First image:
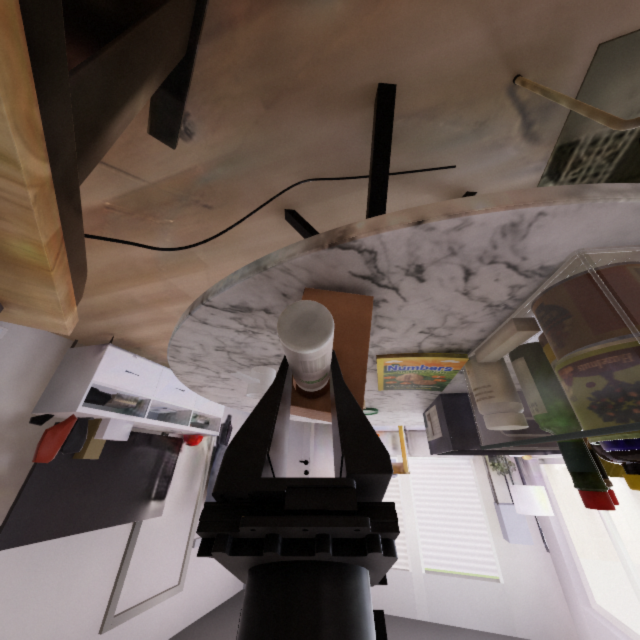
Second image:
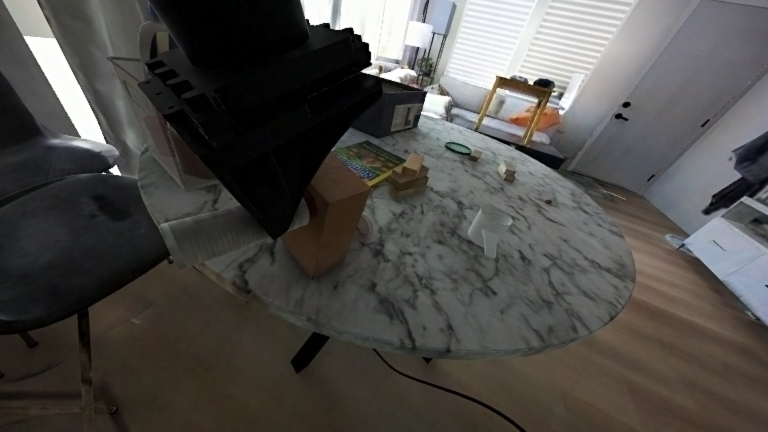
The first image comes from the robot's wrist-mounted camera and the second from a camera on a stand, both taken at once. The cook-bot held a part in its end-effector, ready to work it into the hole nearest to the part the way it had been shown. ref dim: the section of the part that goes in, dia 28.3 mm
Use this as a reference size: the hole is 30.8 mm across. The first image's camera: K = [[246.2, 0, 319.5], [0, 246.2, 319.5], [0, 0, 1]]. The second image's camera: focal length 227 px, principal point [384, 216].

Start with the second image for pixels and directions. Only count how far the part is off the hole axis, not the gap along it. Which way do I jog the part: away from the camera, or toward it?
toward
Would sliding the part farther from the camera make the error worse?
Yes
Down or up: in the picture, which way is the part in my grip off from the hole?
down
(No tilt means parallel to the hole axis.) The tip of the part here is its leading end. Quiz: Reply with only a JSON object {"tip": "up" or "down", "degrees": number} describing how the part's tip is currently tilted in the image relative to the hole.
{"tip": "down", "degrees": 2}
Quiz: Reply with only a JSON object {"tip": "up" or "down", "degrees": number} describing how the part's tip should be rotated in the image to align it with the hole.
{"tip": "up", "degrees": 2}
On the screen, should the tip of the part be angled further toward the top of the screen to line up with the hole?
Yes
